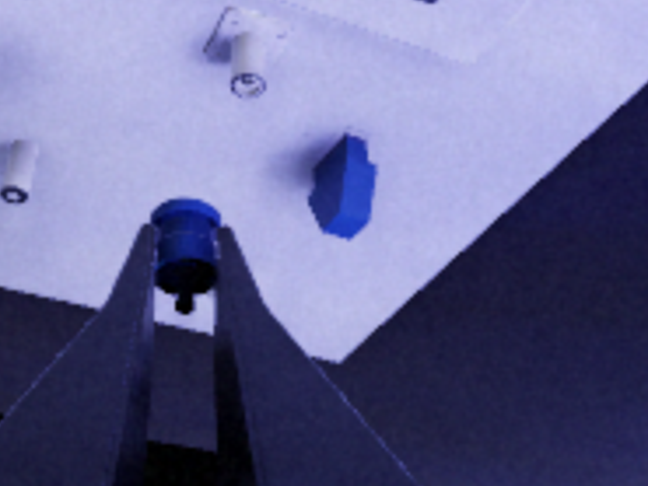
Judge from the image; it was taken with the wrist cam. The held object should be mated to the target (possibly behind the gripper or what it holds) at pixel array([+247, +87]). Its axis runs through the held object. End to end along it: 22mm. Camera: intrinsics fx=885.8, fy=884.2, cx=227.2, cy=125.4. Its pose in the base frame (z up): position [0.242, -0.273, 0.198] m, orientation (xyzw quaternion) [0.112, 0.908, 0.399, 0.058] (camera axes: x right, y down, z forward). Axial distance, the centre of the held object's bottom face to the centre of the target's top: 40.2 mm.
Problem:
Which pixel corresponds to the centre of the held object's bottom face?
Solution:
(185, 218)
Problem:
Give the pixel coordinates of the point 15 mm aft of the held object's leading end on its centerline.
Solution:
(184, 279)
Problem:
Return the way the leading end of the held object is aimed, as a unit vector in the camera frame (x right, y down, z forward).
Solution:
[-0.01, -0.72, 0.70]
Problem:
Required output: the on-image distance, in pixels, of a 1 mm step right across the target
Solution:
4.2
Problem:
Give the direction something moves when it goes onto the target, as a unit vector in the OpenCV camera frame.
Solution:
[0.02, -0.74, 0.67]
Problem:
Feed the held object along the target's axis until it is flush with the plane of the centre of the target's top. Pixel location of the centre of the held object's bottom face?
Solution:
(193, 81)
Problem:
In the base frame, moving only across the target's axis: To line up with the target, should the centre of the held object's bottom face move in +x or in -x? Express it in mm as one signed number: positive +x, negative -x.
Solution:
-11.9
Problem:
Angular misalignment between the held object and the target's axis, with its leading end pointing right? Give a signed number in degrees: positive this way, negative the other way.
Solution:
-1
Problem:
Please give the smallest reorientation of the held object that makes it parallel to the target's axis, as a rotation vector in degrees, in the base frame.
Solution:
[-1, 2, 0]
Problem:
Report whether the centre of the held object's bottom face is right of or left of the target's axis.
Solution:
left
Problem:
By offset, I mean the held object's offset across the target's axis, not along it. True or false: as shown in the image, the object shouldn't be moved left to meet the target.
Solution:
True
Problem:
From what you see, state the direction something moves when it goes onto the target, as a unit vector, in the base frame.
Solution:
[0.00, 0.00, -1.00]
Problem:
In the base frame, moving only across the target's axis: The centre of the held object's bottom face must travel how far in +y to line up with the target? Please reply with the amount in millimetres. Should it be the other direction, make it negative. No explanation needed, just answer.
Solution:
5.0
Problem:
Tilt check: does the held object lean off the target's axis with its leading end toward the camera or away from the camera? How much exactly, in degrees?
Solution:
2° away
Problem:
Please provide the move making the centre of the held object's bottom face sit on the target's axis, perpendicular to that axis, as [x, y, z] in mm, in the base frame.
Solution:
[-11.9, 5.0, 0.0]
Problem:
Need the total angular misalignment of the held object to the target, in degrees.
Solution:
2
